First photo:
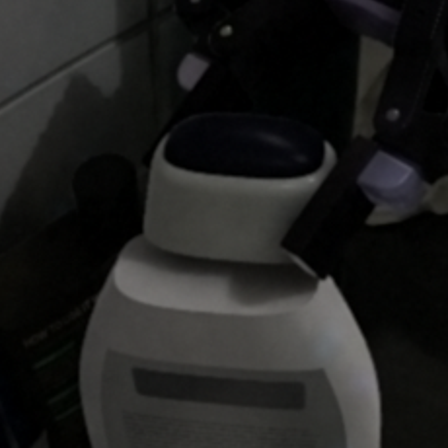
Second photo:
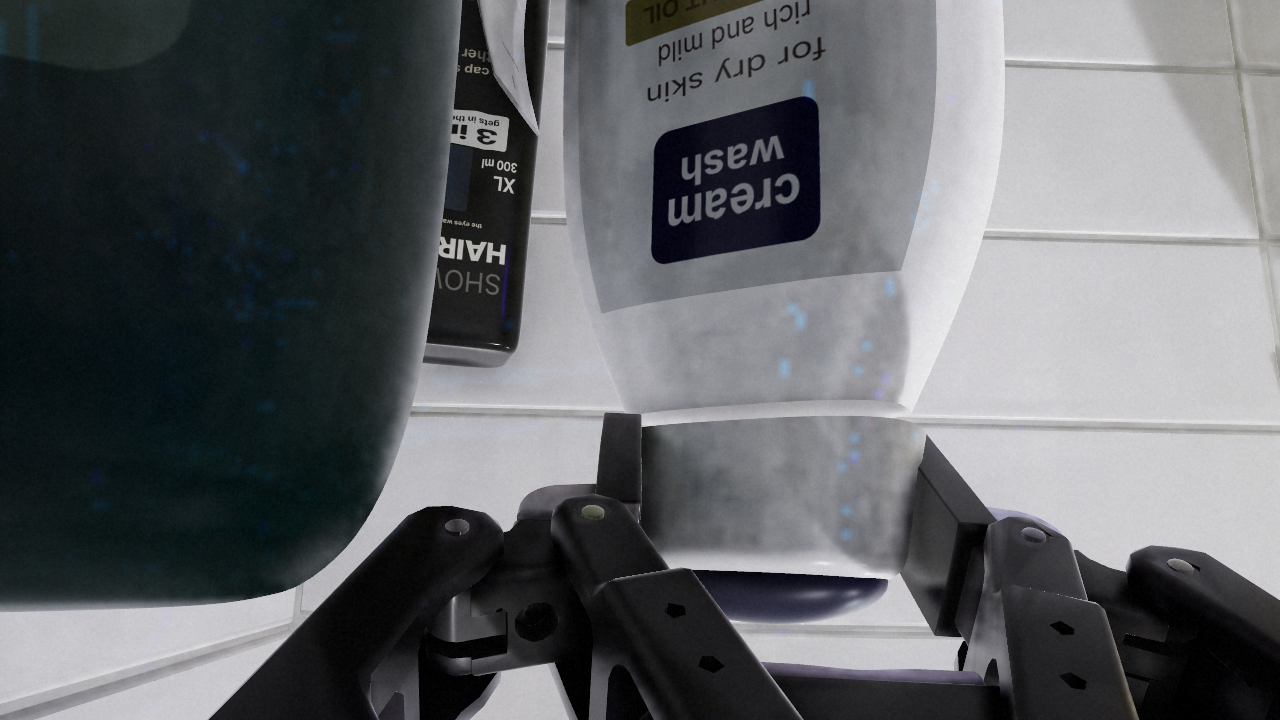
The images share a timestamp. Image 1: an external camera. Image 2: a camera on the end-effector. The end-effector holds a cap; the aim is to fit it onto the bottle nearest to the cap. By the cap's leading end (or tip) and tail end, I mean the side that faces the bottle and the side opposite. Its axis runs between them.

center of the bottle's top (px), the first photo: (216, 269)
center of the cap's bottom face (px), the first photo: (244, 223)
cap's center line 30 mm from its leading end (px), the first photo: (244, 138)
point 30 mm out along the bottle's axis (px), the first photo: (211, 189)
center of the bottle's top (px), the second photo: (762, 416)
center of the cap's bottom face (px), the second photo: (763, 435)
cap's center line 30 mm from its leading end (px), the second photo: (761, 596)
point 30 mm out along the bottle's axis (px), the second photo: (764, 562)
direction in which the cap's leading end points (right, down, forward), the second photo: [0.05, -0.97, 0.26]
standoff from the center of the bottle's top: 6 mm
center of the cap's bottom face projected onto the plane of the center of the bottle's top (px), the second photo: (763, 405)
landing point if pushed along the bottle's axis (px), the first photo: (245, 238)
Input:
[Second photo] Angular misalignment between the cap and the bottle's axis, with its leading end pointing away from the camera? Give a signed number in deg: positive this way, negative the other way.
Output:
+3
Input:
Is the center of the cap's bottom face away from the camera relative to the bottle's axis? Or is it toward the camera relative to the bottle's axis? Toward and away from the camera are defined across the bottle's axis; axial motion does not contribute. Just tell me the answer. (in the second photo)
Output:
toward
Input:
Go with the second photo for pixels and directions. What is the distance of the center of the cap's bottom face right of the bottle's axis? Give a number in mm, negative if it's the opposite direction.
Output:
0
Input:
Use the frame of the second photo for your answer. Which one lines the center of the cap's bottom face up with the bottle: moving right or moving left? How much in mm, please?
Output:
0 mm
